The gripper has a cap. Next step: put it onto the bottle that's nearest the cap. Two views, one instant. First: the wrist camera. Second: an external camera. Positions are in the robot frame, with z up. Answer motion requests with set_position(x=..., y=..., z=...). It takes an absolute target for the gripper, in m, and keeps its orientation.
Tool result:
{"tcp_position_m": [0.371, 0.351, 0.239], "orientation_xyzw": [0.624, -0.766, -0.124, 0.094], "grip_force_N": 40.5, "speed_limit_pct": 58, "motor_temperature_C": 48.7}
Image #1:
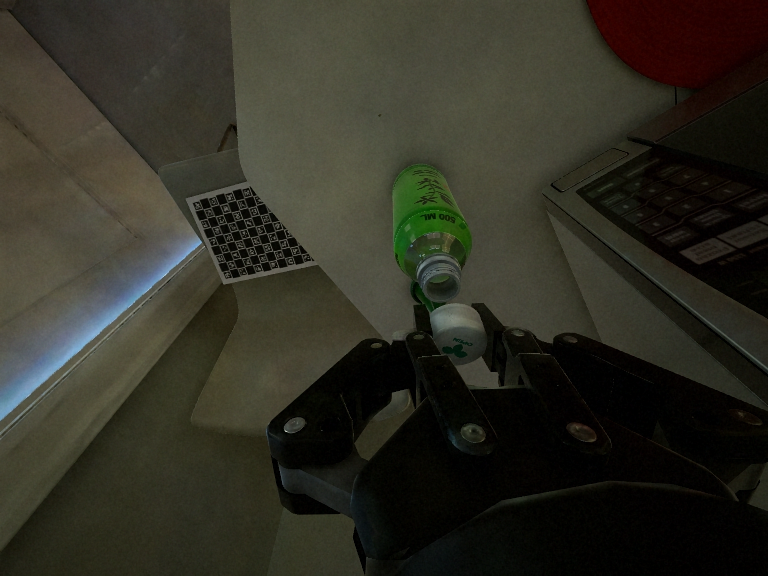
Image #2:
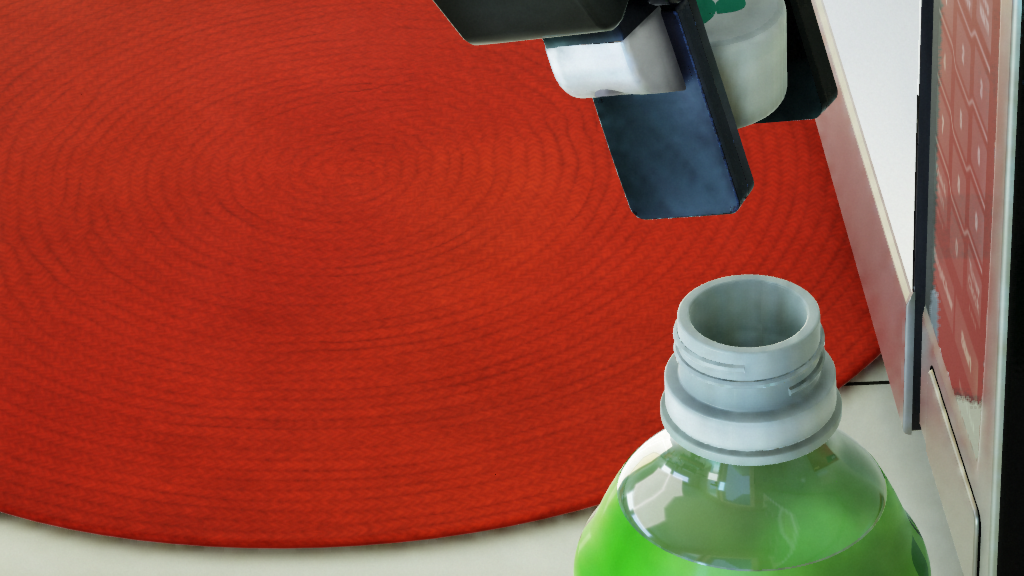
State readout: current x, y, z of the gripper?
[0.371, 0.351, 0.239]
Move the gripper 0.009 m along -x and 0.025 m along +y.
set_position(x=0.362, y=0.376, z=0.239)
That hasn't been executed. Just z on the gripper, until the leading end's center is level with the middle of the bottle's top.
set_position(x=0.371, y=0.351, z=0.196)
